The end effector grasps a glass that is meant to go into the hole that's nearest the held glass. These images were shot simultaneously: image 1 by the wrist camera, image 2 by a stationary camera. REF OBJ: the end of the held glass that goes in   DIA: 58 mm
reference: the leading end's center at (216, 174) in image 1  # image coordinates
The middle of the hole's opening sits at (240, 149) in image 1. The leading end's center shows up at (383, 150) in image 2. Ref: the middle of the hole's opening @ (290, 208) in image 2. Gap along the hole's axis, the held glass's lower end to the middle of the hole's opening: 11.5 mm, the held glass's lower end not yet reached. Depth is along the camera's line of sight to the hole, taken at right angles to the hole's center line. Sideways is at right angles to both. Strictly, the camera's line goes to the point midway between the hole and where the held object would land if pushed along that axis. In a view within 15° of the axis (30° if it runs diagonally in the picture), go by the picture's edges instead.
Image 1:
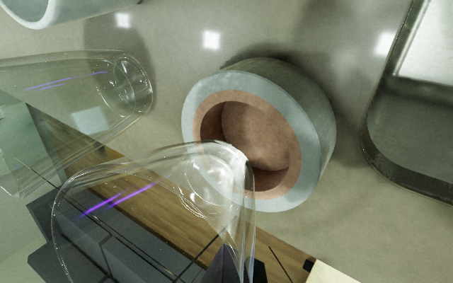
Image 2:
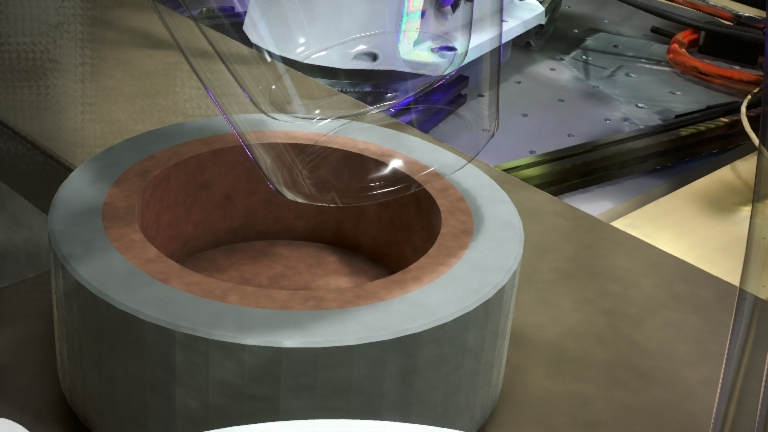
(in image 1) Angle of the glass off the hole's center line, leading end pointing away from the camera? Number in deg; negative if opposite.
18

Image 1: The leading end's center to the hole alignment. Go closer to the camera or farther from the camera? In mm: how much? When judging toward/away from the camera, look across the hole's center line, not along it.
18.1 mm closer
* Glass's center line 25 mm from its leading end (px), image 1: (199, 195)
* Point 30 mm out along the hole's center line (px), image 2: (296, 66)
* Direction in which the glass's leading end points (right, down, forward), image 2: [0.23, 0.85, 0.47]
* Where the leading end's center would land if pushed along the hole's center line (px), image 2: (378, 202)
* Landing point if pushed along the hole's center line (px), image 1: (227, 165)

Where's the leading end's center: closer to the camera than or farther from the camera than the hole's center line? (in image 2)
Farther
